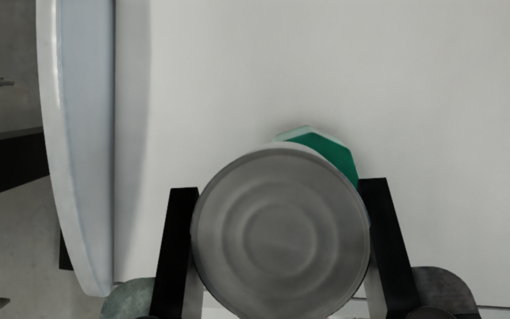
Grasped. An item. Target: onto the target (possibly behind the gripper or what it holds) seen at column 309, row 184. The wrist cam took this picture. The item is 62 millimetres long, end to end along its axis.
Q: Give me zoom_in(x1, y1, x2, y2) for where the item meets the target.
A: zoom_in(160, 69, 410, 319)
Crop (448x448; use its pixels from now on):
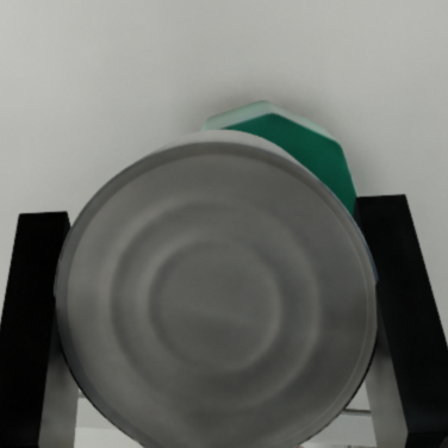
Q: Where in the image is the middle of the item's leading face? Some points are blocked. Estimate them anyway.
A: (220, 235)
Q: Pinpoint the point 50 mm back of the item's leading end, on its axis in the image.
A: (215, 288)
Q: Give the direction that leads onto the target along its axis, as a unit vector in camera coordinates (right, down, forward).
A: [0.06, -0.14, 0.99]
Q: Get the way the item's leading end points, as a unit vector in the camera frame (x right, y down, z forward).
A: [0.07, -0.07, 1.00]
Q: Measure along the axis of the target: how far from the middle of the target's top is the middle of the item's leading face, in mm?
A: Can't tell exactly from nearly end-on: roughly 9 to 29 mm. A side view would help.
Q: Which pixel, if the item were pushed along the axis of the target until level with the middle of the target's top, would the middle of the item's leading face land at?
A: (220, 219)
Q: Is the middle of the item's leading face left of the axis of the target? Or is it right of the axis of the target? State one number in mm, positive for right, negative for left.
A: -10.2
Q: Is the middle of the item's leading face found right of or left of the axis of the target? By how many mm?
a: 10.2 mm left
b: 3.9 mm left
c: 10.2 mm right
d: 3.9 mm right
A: a
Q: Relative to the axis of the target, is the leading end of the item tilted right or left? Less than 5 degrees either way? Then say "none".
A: none
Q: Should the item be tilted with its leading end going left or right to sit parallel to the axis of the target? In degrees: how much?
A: left, 1 degree
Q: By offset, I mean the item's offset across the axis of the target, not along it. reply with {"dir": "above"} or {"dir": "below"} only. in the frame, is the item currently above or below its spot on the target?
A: {"dir": "below"}
